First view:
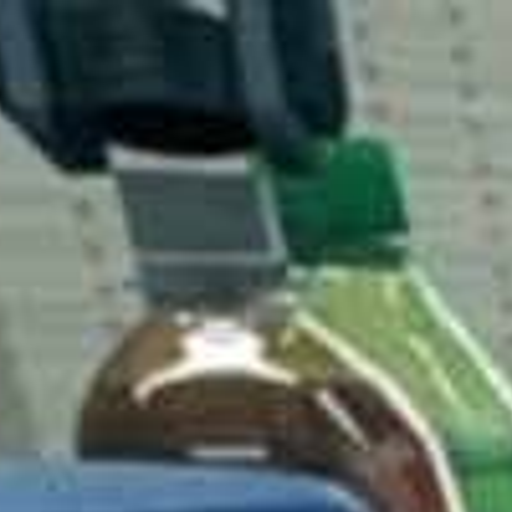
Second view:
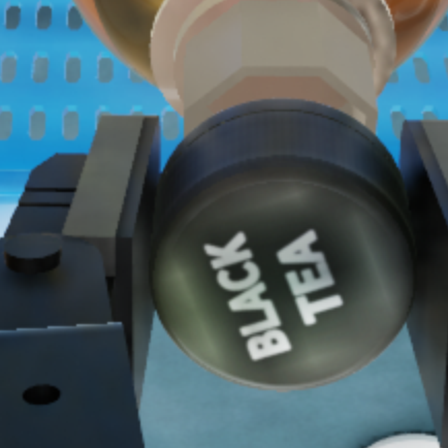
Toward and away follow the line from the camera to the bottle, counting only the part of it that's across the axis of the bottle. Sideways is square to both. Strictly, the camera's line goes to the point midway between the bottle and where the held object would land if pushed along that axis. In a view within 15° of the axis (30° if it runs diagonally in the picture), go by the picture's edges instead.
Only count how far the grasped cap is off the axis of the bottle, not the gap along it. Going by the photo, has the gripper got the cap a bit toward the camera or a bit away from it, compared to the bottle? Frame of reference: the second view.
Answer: A bit away from the camera, 5 mm.
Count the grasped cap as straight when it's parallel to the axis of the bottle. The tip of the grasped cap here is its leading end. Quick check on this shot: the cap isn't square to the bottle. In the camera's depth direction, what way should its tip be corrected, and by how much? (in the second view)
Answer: Toward the camera, 15.4°
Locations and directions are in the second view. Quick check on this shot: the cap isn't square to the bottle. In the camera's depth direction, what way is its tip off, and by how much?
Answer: Away from the camera, 15.4°
